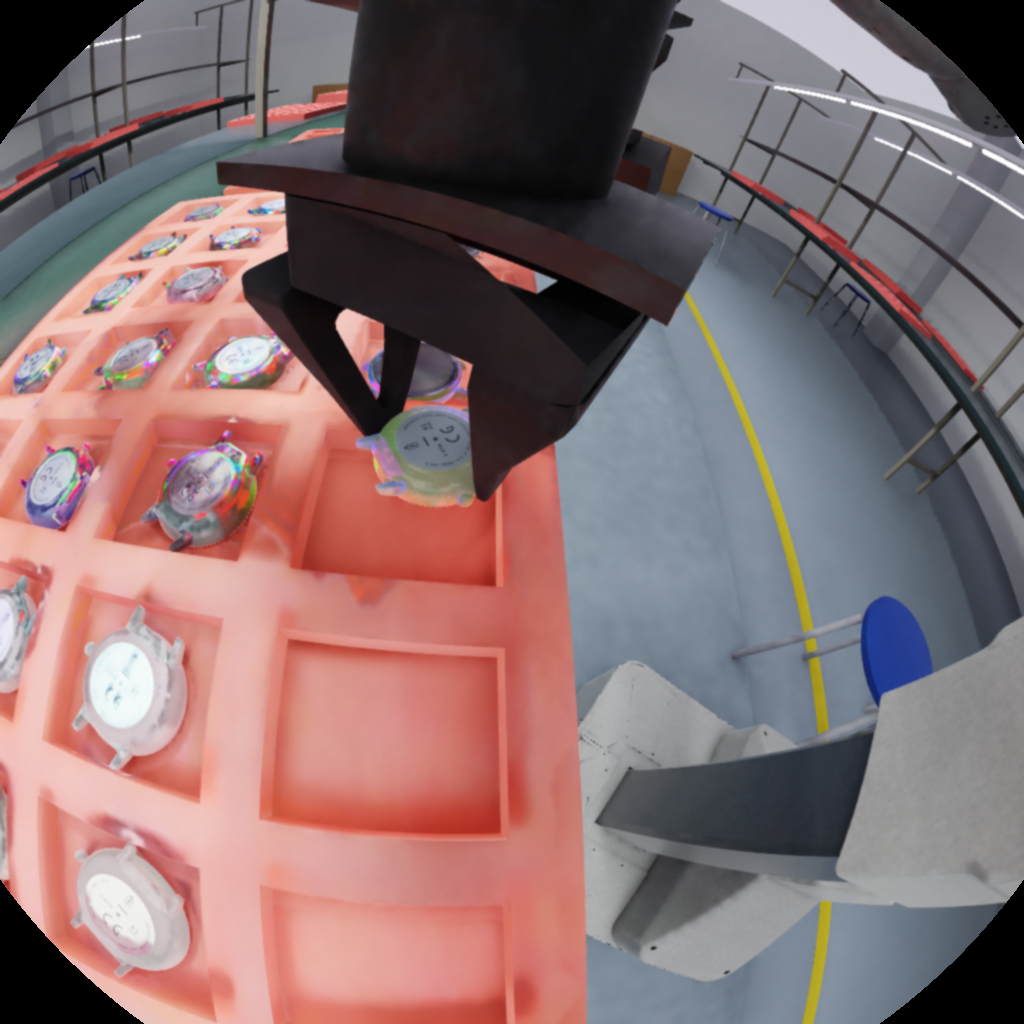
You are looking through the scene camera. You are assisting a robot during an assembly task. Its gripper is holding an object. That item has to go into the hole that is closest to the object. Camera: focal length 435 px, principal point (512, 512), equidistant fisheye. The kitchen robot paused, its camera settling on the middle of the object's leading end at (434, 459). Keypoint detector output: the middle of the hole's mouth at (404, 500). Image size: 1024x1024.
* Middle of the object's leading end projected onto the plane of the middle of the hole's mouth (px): (433, 465)
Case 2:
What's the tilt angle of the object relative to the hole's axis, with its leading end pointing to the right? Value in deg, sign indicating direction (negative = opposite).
1
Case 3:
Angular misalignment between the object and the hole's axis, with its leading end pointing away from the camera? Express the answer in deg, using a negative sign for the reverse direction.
-1
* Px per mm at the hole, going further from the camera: 2.5
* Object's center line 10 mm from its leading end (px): (436, 440)
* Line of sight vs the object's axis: 40°
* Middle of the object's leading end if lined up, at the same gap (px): (404, 495)
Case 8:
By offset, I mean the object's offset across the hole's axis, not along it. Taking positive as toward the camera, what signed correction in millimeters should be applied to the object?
+16 mm
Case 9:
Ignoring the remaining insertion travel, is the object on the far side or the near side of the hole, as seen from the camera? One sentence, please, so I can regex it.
It is on the far side.
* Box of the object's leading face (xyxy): [374, 417, 493, 509]
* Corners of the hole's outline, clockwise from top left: (327, 428), (501, 445), (504, 588), (288, 568)
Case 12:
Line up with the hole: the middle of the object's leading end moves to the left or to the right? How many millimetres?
Left, 10 mm
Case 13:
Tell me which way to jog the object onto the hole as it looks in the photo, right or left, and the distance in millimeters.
Left, 10 millimeters
